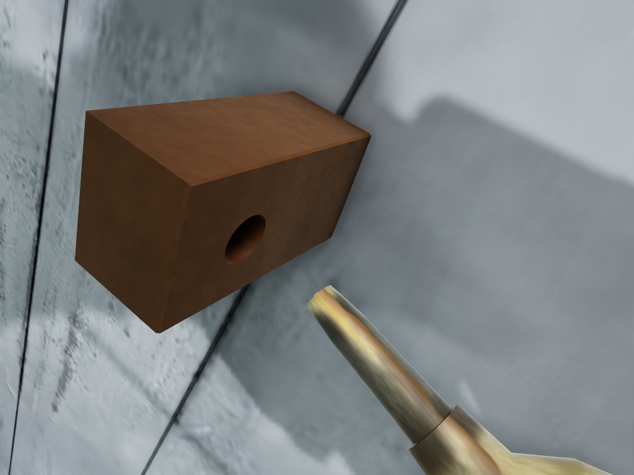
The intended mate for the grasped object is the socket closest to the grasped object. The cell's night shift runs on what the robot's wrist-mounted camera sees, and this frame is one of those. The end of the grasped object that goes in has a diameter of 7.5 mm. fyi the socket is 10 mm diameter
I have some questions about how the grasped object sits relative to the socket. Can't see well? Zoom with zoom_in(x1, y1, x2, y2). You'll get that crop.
zoom_in(180, 135, 520, 475)
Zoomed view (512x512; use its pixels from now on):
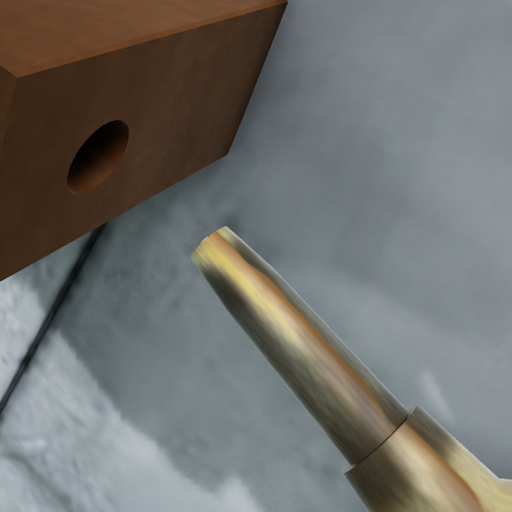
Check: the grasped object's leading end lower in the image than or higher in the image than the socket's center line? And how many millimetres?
lower, 0.2 mm
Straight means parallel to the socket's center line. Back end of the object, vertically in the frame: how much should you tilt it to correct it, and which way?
13.0°, up
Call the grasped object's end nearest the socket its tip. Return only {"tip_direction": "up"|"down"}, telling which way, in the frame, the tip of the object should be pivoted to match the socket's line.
{"tip_direction": "down"}
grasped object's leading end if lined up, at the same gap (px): (191, 225)
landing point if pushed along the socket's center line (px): (118, 174)
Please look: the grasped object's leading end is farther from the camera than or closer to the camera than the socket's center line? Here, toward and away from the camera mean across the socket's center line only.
farther
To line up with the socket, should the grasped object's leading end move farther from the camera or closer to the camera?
closer
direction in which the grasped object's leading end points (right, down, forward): [-0.64, -0.71, 0.31]
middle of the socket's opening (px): (99, 157)
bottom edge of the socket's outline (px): (72, 193)
